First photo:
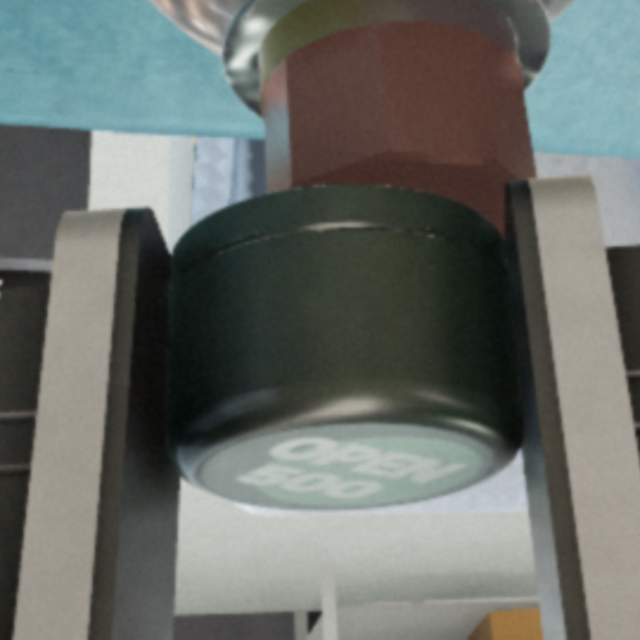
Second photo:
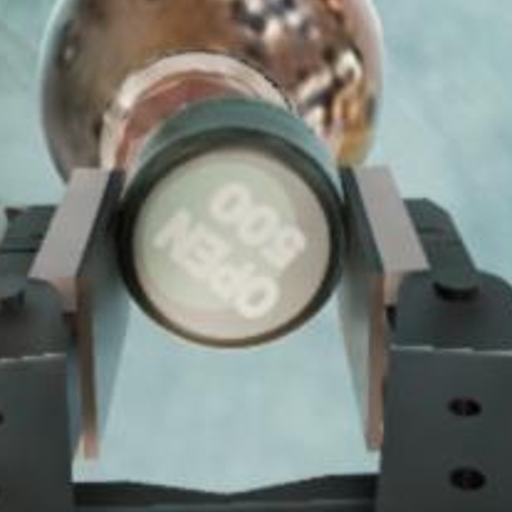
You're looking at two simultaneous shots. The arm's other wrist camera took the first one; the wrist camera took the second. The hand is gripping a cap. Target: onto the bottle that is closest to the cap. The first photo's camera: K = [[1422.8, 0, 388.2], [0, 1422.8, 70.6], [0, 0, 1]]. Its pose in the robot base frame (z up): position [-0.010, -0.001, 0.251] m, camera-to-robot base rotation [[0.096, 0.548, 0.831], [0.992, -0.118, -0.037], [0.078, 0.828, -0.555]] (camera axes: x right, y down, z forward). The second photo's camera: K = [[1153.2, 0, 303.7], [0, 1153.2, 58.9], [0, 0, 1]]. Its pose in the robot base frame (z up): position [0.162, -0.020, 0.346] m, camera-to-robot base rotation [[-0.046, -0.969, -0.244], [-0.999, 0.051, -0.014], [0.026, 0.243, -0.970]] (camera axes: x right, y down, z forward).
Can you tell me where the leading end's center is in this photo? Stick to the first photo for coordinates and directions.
[338, 258]
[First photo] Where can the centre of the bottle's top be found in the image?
[403, 219]
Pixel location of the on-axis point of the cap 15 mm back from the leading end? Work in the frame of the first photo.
[344, 423]
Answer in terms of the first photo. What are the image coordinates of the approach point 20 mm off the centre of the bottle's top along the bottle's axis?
[423, 434]
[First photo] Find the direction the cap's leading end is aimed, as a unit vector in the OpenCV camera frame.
[-0.05, -0.85, 0.52]
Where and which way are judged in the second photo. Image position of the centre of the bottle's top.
[191, 188]
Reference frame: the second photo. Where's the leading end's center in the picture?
[233, 196]
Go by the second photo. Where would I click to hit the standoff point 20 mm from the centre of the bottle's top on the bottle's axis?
[181, 244]
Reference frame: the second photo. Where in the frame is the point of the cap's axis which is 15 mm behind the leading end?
[233, 234]
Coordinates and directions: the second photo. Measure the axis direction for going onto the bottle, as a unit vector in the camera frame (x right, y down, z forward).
[-0.03, -0.24, 0.97]
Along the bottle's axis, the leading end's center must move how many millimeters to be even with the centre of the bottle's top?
3.3 mm
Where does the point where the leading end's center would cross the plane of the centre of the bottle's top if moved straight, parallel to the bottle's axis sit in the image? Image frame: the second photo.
[234, 188]
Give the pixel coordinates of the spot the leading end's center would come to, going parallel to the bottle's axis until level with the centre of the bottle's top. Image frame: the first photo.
[336, 226]
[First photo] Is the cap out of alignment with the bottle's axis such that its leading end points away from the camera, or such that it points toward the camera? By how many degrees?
Toward, 2 degrees
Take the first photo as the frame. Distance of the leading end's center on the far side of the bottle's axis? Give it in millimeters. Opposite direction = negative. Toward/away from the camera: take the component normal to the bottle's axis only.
0.1
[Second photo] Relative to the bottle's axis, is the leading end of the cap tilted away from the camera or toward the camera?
Away
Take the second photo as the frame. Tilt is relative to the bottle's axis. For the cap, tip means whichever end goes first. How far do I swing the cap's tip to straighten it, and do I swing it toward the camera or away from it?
2°, toward the camera
